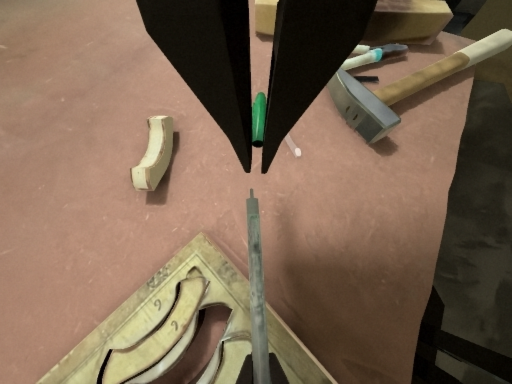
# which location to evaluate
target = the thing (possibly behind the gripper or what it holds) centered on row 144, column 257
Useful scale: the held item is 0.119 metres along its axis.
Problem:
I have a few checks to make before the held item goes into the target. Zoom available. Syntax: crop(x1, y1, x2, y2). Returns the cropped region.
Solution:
crop(180, 120, 320, 260)
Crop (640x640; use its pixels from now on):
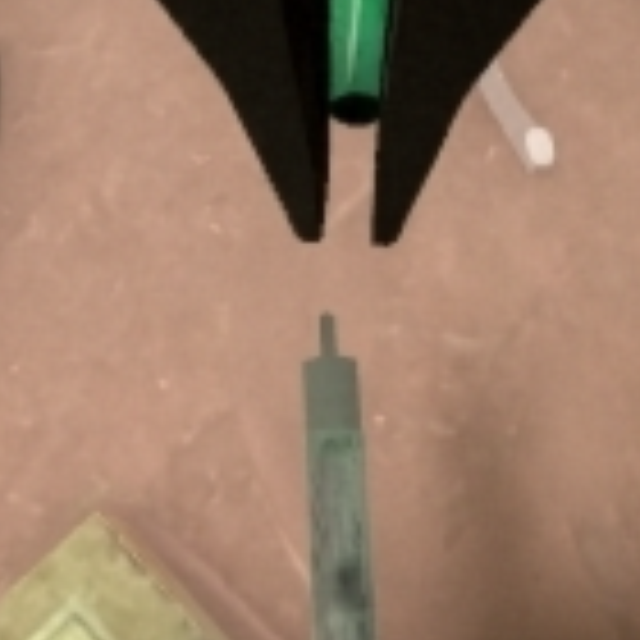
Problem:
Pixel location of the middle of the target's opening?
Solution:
(356, 109)
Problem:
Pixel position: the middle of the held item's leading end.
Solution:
(326, 312)
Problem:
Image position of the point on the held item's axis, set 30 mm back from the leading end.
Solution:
(339, 545)
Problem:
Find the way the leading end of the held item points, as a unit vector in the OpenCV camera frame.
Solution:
[-0.06, -0.94, 0.34]
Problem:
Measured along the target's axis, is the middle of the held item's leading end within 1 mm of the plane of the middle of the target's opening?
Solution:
No
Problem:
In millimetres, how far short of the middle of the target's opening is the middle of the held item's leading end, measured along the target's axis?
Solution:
34 mm
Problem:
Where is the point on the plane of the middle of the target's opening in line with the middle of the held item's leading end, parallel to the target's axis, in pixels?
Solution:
(342, 102)
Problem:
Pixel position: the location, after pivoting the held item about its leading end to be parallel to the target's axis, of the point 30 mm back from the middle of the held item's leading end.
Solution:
(310, 545)
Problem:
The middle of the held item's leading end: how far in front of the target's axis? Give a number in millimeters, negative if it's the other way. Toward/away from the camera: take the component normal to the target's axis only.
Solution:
+2
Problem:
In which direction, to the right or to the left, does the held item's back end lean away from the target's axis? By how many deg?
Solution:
Right, 7 degrees
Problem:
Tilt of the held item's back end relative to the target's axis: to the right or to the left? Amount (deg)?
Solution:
Right, 7 degrees
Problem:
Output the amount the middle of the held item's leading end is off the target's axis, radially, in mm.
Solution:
3 mm
